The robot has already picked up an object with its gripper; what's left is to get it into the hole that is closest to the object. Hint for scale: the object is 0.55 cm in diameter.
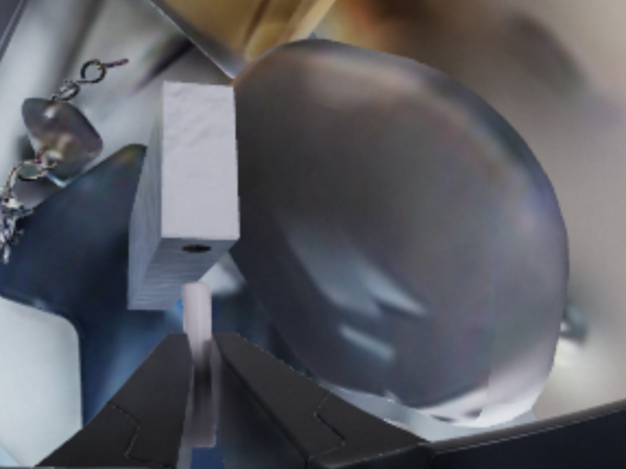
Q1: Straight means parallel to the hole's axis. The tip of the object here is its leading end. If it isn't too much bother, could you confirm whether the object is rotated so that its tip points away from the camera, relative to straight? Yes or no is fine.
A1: Yes
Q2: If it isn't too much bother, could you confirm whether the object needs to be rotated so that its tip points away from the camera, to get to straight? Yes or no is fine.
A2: No
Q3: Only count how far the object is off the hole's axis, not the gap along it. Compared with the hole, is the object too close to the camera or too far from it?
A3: Too far
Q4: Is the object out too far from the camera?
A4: Yes
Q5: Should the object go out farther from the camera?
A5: No
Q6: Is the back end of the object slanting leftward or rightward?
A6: It slants rightward.
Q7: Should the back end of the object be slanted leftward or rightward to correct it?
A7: It should be slanted leftward.
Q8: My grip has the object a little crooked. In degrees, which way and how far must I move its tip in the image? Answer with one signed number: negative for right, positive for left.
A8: -1.7°
